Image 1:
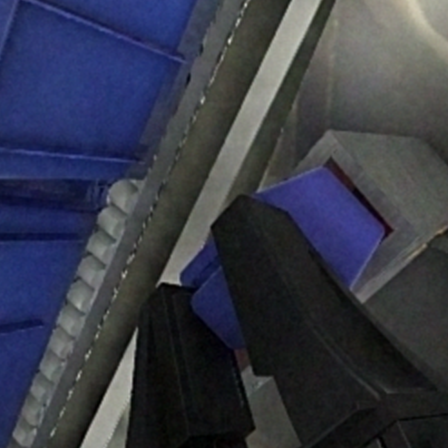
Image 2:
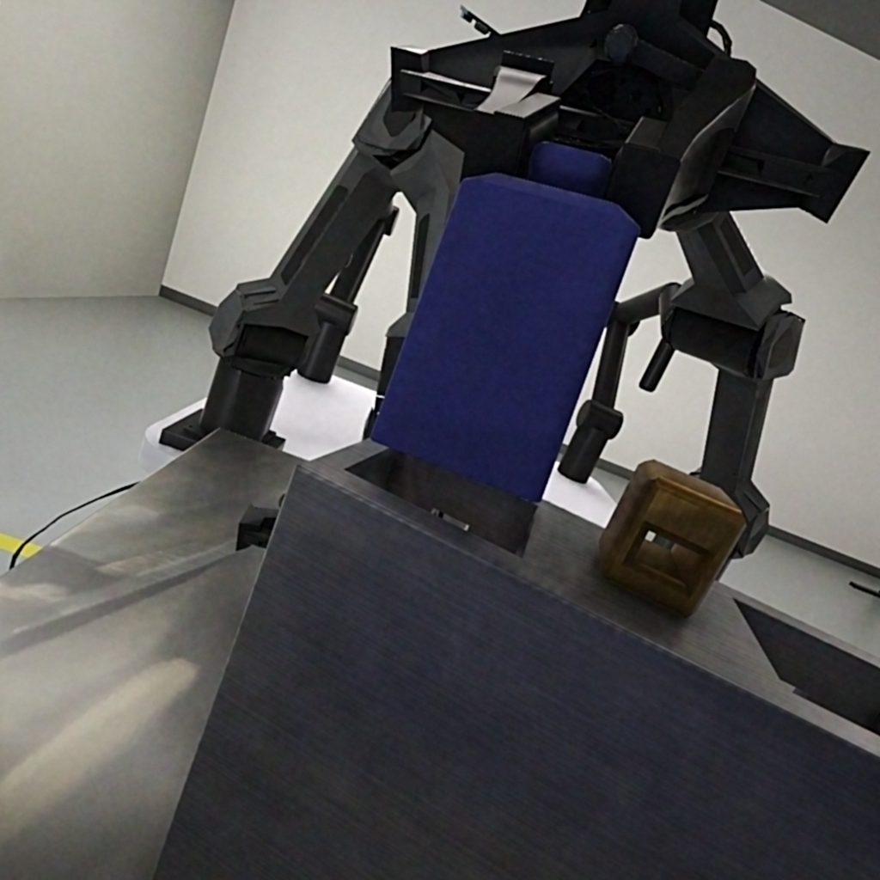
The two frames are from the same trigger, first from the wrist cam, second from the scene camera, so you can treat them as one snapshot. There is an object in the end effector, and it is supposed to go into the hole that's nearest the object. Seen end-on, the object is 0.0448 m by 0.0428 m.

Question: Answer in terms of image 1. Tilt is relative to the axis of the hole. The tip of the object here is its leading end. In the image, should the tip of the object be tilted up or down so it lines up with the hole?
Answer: down
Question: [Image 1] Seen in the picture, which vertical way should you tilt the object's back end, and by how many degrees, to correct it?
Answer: Up, 9°
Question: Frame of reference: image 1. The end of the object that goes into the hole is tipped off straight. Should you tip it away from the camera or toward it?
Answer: toward
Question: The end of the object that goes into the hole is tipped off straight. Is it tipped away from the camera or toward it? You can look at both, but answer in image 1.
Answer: away
